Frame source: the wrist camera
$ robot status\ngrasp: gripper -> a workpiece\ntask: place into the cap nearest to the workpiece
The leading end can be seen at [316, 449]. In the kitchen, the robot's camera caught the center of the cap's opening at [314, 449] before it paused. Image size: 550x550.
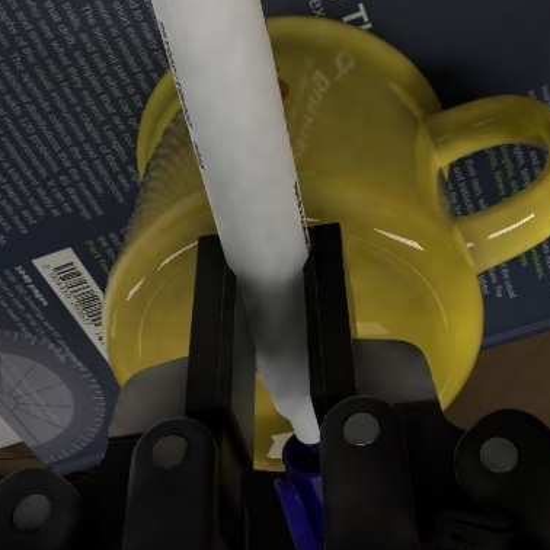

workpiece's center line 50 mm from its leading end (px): [278, 292]
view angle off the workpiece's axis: 35 degrees
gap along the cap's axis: 0.0076 m
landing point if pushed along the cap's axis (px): [322, 472]
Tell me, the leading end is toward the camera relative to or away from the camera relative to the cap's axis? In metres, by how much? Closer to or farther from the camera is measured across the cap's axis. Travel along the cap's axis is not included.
toward, 0.0070 m
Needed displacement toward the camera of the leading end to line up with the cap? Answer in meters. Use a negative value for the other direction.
-0.0070
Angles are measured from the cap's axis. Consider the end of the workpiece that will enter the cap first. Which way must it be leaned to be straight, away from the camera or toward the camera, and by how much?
Toward the camera, 7°
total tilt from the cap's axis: 7 degrees
